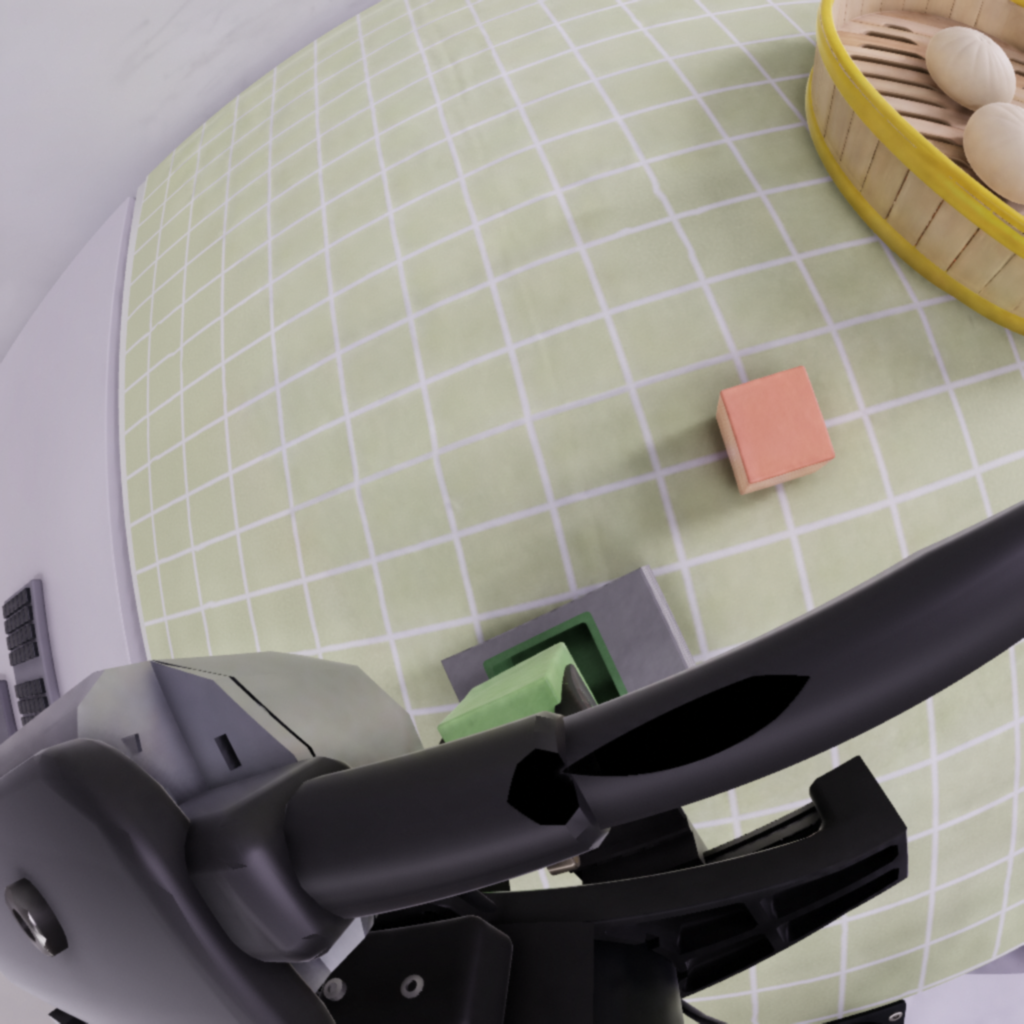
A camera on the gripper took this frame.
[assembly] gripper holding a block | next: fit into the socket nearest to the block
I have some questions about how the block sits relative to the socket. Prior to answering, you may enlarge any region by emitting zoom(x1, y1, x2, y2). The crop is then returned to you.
zoom(440, 550, 700, 810)
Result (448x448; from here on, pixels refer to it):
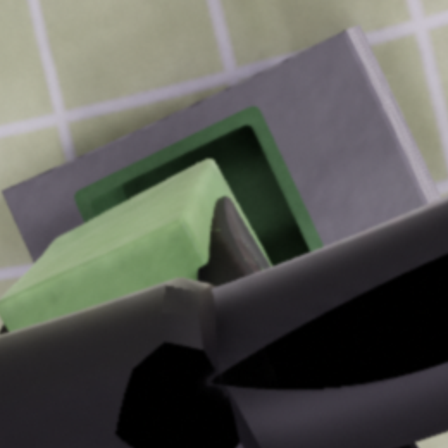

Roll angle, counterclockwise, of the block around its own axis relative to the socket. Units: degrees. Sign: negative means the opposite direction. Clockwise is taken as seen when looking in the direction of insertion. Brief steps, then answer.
Across its leading end, its midline runs from (128, 197) to (216, 351)
Matched to the socket, that would run from (132, 195) to (213, 353)
So it's rolled about 2° counterclockwise
Final answer: 2

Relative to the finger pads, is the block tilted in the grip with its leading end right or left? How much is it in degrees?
Unclear from this view: somewhere between 10° left and 45° right. I'd look again from closer, or from another side.

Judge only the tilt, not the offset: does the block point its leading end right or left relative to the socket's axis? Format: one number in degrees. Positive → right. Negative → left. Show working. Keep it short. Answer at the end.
Leading end at (173, 276)
10 mm back along its center line: (163, 295)
If it were straight, that would be at (157, 292)
The difference has a component of 5.7 px right
At about 5.44 px/mm, that's 5.7 / 5.44 = 1.0 mm
Its tail end leans asin(1.0 / 10) = 6° that way, so its leading end points left
Final answer: -6

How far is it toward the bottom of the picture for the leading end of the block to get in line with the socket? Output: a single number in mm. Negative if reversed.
-0.2

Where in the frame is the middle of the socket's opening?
(204, 246)

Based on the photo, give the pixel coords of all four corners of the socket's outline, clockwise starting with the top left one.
(84, 196), (250, 122), (330, 294), (160, 358)

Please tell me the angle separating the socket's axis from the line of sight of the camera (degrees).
21°

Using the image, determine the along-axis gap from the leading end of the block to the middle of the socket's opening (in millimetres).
21.8 mm

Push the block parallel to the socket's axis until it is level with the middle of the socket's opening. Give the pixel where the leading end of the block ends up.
(202, 247)

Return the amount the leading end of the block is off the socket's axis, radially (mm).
0.5 mm
